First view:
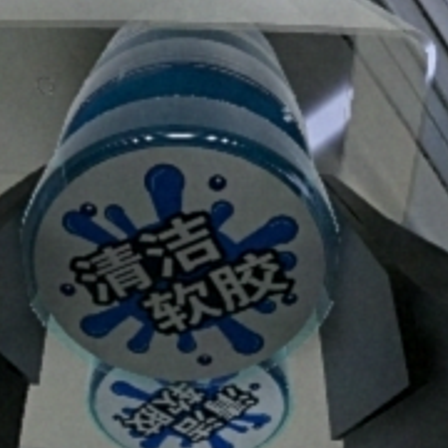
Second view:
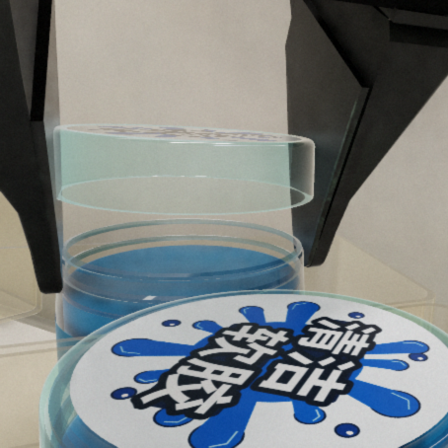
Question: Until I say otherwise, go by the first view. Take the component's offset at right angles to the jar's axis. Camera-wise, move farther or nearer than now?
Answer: Nearer
